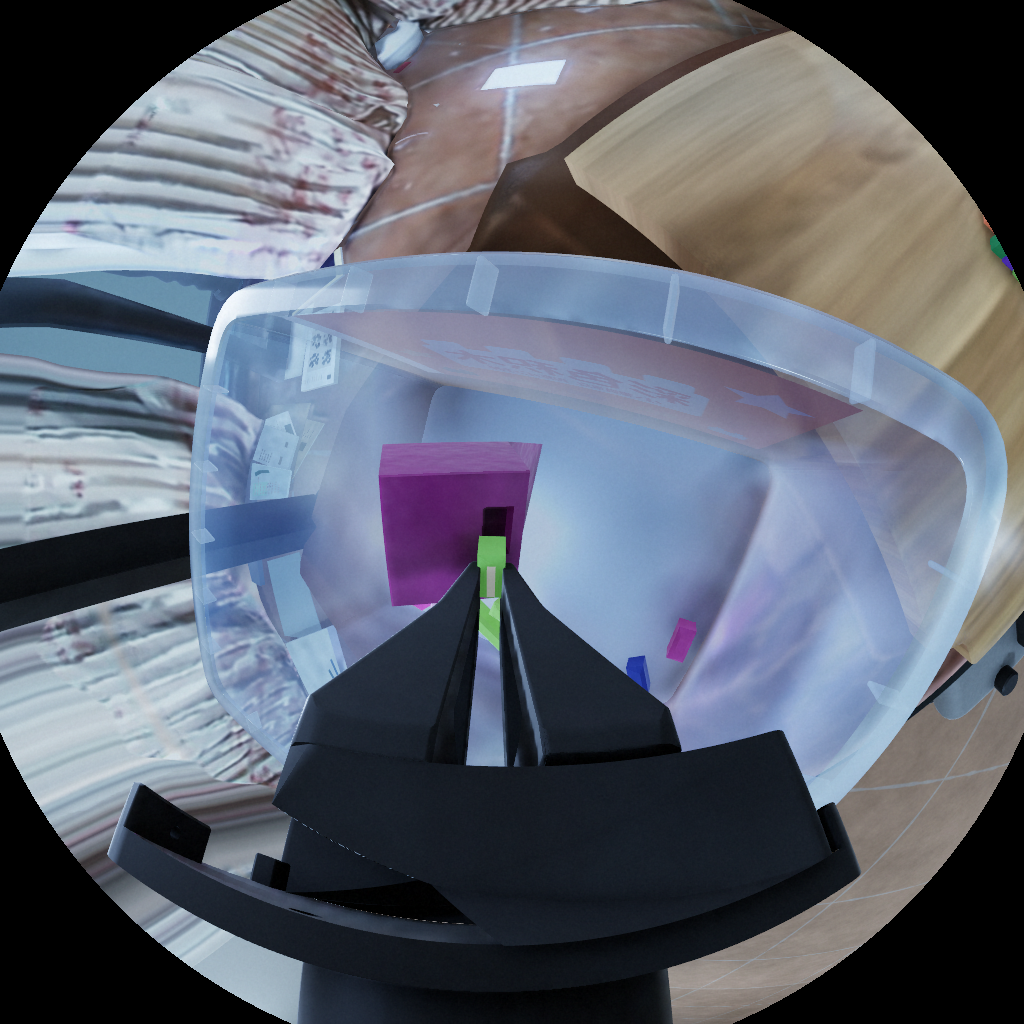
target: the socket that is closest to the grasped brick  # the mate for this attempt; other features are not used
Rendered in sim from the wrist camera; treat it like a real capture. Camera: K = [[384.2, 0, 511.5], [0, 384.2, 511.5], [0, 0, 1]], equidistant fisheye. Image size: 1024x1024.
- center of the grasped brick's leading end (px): [491, 557]
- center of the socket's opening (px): [497, 531]
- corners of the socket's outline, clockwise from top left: [483, 507], [514, 506], [509, 553], [480, 555]
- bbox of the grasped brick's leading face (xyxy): [479, 535, 505, 577]
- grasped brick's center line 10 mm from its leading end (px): [491, 578]
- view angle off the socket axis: 35 degrees
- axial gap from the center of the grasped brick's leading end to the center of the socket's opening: 0.4 cm
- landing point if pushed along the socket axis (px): [489, 550]
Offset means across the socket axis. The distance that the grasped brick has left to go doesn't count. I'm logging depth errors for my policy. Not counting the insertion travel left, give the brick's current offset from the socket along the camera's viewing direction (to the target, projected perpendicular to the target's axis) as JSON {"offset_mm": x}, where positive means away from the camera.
{"offset_mm": 6}
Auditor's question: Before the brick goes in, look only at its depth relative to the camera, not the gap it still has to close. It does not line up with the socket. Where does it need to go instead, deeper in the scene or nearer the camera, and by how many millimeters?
Nearer the camera, 6 mm
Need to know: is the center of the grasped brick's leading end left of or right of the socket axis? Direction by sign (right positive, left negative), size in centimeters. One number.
-0.4
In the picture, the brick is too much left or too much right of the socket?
Too much left
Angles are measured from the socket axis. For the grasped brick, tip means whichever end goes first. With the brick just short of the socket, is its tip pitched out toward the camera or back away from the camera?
Back away from the camera
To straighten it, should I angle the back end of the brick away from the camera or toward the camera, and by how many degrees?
Away from the camera, 4 degrees
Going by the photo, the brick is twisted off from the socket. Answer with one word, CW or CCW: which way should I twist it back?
CW
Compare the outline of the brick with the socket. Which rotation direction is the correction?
Clockwise
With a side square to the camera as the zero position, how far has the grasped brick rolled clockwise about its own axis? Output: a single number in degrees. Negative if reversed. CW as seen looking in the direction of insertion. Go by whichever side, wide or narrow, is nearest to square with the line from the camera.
-1
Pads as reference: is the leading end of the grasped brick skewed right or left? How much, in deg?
0 degrees
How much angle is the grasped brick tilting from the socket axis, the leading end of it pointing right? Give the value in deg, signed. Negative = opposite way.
13
